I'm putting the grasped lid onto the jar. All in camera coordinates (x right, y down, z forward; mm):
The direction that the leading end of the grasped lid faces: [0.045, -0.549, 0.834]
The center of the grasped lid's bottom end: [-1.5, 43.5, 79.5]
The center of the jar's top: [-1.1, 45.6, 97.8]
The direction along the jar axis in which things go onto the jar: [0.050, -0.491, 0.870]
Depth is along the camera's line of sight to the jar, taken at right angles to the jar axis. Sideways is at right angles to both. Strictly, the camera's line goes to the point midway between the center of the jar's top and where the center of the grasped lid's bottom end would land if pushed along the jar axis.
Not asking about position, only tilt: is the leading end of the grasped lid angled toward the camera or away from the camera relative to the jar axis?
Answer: toward
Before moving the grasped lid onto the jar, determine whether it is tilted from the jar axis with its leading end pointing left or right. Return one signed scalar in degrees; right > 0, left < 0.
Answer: -1
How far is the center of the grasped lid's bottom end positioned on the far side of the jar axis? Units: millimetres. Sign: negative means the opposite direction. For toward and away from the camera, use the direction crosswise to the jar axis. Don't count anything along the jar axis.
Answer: -11
